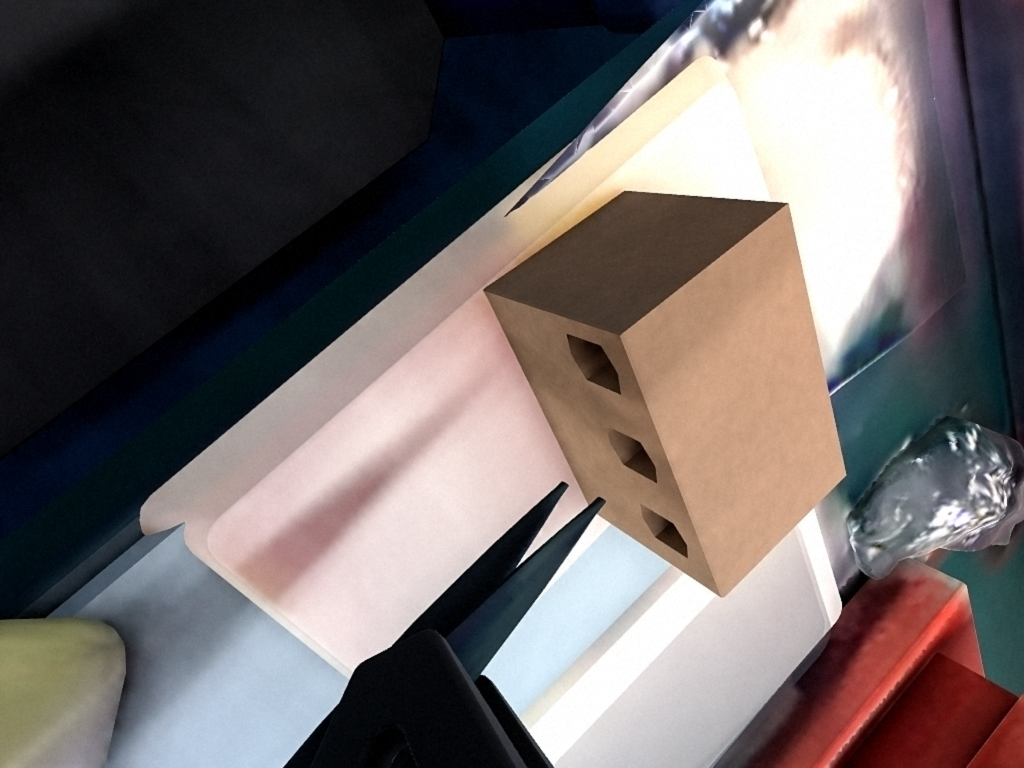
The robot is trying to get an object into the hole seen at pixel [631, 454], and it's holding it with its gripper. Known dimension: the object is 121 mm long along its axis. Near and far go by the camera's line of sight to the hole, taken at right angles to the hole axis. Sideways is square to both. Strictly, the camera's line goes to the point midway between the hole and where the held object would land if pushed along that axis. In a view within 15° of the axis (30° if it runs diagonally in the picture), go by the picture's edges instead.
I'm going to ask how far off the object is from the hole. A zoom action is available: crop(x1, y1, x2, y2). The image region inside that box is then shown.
crop(410, 380, 760, 730)
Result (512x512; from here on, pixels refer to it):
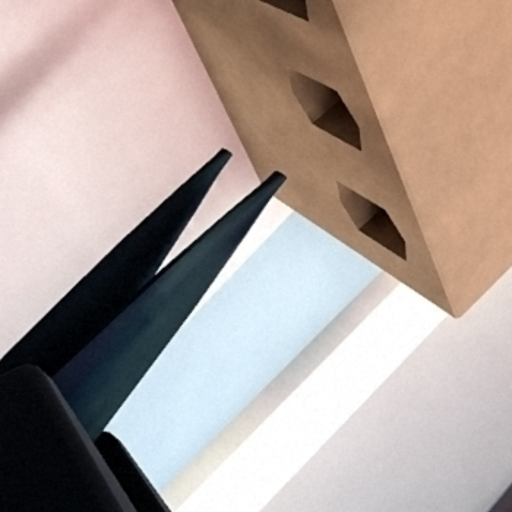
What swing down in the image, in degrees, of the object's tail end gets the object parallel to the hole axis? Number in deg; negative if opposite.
-8
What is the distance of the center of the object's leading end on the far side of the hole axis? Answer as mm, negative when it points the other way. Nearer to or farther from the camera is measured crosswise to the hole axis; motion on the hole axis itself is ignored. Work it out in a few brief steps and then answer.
Leading end at (254, 161), hole at (324, 108)
Gap along the axis ≈ 14.8 mm
Pushed straight in, it lands at (340, 87)
Its miss has a component of 26.2 px closer to the camera
Scale that way ≈ 2.91 px/mm
Offset = 26.2 / 2.91 = 9.0 mm
=> -9.0
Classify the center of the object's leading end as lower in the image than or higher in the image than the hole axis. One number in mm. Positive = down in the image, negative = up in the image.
-0.7
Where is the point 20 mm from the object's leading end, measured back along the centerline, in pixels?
(144, 288)
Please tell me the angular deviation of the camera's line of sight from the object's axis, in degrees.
74
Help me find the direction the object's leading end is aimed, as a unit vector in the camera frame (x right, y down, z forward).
[0.66, -0.68, 0.32]
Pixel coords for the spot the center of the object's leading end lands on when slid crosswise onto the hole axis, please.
(243, 178)
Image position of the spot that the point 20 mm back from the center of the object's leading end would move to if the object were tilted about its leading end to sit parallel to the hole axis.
(127, 269)
